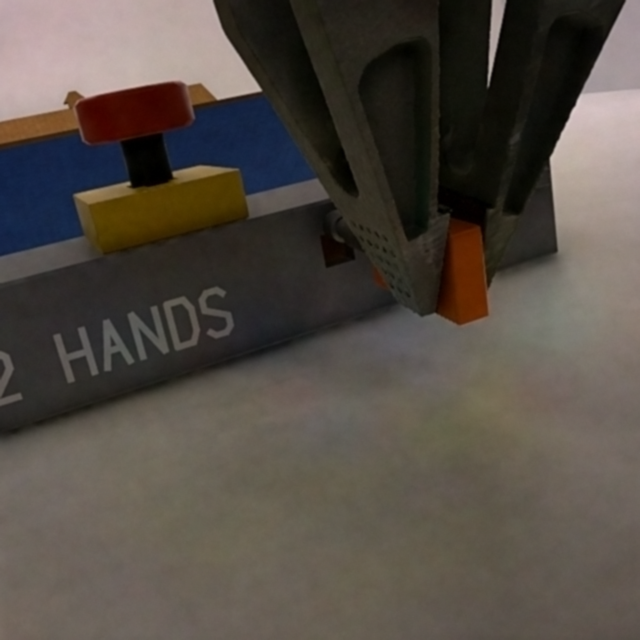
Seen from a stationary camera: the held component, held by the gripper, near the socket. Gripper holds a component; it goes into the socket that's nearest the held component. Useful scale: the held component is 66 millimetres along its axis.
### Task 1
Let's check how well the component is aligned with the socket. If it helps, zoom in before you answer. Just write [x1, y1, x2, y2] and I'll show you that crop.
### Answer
[250, 150, 410, 310]
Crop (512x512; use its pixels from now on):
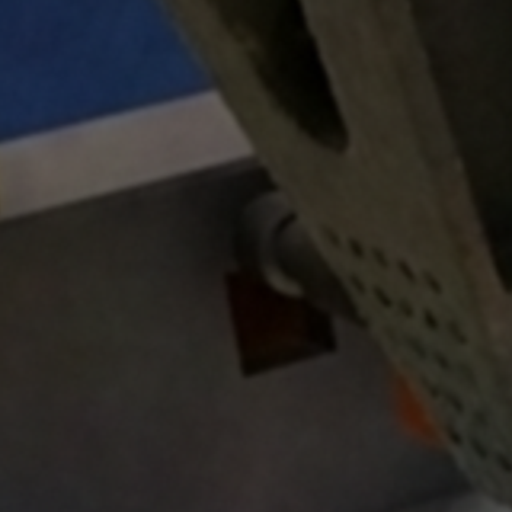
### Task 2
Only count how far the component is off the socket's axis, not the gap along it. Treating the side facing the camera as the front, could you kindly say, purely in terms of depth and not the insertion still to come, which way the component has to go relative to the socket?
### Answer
Toward the back
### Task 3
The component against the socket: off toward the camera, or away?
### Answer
toward the camera
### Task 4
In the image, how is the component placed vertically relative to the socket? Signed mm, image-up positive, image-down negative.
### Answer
+6.1 mm
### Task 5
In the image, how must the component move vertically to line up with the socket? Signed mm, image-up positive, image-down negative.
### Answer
-6.1 mm
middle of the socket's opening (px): (281, 313)
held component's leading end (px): (271, 237)
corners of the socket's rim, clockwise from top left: (222, 275), (319, 248), (337, 350), (242, 378)
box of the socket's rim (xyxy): [222, 248, 337, 378]
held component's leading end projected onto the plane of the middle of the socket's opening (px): (267, 236)
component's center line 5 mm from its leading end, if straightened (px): (296, 243)
